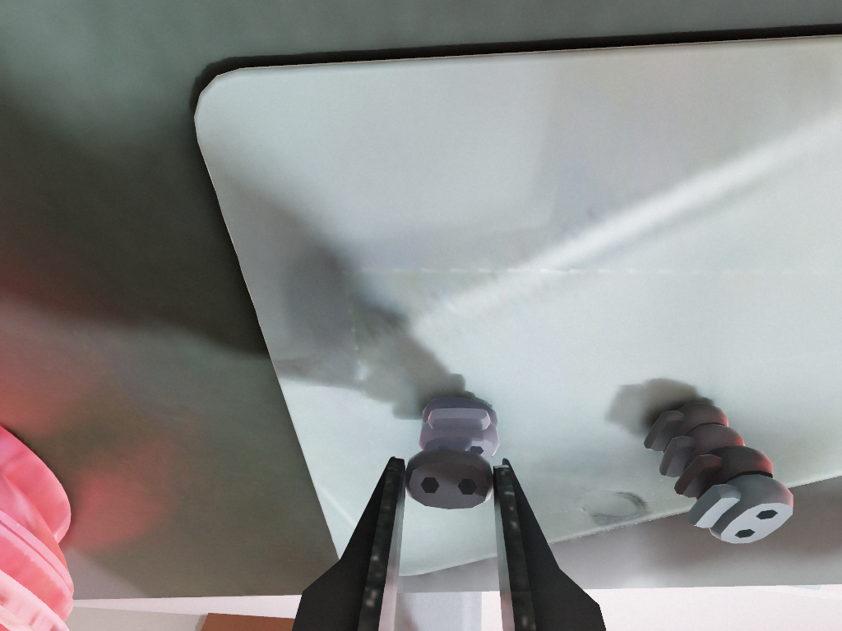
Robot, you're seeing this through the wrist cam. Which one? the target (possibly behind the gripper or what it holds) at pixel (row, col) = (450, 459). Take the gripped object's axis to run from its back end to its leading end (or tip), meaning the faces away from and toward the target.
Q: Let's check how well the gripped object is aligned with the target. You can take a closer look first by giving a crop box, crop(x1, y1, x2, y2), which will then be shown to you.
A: crop(350, 380, 520, 550)
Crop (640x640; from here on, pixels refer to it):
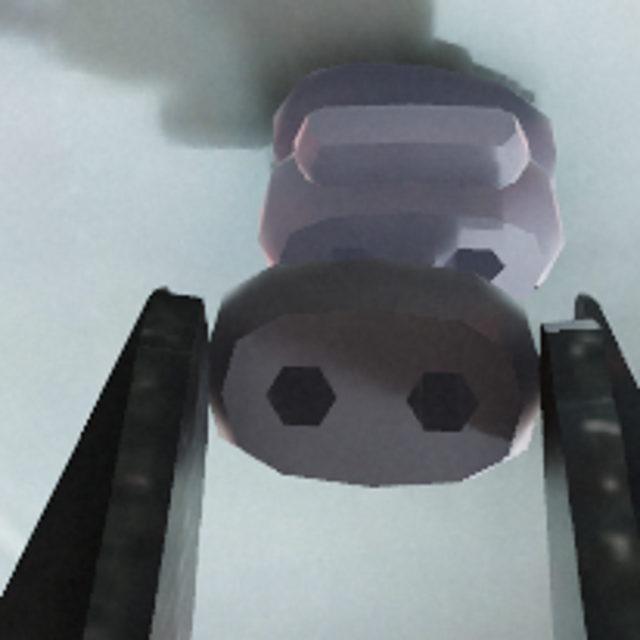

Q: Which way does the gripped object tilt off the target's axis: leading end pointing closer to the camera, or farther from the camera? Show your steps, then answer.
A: If it were straight, the gripped object would be seen about 56° from end-on
It's seen about 28° from end-on
Its back end leans 56 - 28 = 28° closer to the camera, so its leading end points farther from the camera
Final answer: Farther

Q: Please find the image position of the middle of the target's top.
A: [412, 265]

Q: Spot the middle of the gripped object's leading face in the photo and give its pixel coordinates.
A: [372, 341]

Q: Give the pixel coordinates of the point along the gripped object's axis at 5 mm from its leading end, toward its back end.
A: [371, 380]

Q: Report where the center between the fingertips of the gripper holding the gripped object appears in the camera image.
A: [371, 300]

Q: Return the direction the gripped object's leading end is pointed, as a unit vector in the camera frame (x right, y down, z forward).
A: [0.08, -0.11, 0.99]

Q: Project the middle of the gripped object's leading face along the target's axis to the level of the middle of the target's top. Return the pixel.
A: [370, 263]

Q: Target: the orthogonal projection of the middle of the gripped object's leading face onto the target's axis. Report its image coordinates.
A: [416, 344]

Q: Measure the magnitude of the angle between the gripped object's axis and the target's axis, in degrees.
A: 28°
